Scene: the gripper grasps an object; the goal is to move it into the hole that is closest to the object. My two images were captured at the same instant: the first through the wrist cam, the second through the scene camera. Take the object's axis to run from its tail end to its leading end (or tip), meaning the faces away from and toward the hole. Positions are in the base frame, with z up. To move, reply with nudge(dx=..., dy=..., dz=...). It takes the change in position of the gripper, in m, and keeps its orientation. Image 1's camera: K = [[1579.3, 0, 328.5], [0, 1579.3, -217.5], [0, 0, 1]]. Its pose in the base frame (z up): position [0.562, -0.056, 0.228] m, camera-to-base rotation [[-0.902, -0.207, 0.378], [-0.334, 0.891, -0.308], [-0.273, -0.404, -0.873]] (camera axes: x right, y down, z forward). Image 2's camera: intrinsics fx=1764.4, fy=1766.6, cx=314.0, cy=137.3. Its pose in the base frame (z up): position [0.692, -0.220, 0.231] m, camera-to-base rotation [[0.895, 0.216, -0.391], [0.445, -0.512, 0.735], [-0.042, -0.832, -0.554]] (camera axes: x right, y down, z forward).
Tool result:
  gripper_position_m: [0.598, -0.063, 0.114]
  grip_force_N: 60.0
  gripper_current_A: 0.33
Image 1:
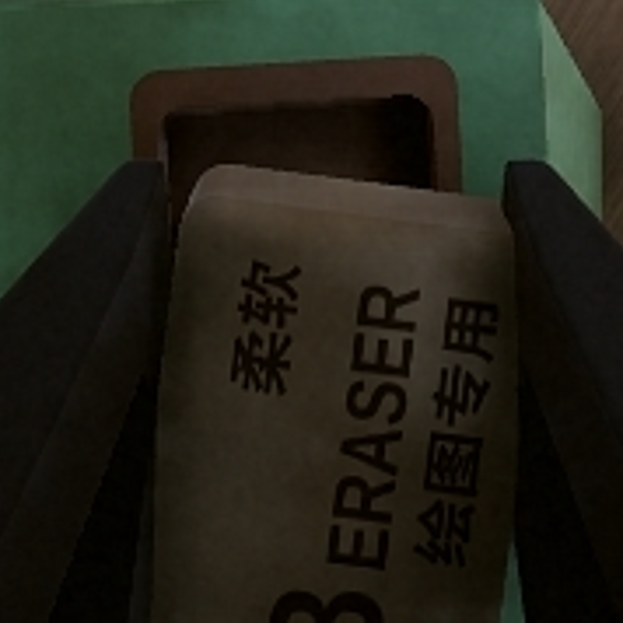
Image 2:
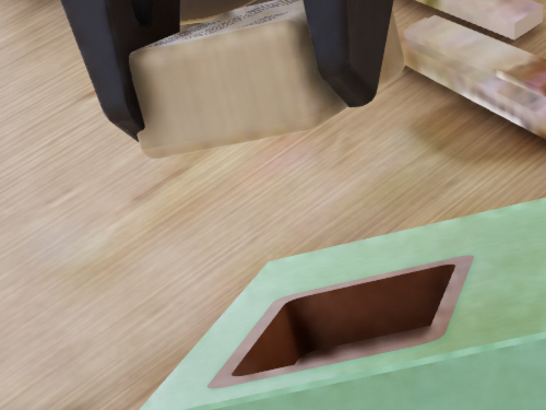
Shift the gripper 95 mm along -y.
nudge(dx=0.000, dy=-0.095, dz=0.000)
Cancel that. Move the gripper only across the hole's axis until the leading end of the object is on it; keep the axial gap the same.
nudge(dx=0.001, dy=0.001, dz=0.000)
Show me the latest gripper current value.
0.33 A
